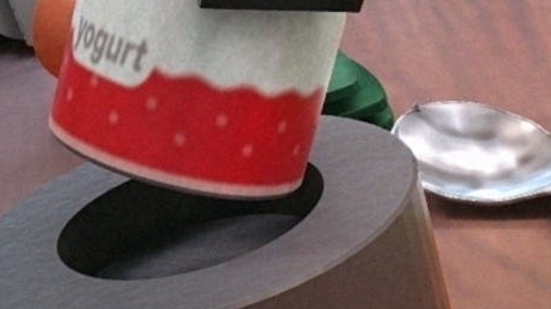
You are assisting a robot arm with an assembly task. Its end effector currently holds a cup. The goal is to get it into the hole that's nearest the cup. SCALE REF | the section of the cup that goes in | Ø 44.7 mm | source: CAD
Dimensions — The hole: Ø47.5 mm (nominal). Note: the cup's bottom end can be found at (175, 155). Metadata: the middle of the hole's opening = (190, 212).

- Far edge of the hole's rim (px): (176, 162)
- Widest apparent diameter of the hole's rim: 275 px
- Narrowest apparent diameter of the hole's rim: 108 px
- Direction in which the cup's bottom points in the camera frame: [-0.26, 0.94, 0.20]
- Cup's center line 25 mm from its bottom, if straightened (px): (138, 22)
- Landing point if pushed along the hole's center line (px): (190, 211)

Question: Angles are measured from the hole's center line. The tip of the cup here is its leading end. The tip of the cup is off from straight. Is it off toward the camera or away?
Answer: toward

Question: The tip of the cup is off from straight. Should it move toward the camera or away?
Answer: away

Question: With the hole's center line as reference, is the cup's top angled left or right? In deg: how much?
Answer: Right, 28.3°

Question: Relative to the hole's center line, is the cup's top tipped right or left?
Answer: Right

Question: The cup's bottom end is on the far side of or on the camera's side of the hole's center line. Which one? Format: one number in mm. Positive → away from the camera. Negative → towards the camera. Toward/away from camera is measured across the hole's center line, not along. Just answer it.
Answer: 0.4

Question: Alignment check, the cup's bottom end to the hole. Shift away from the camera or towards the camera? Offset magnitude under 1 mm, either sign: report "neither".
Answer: neither
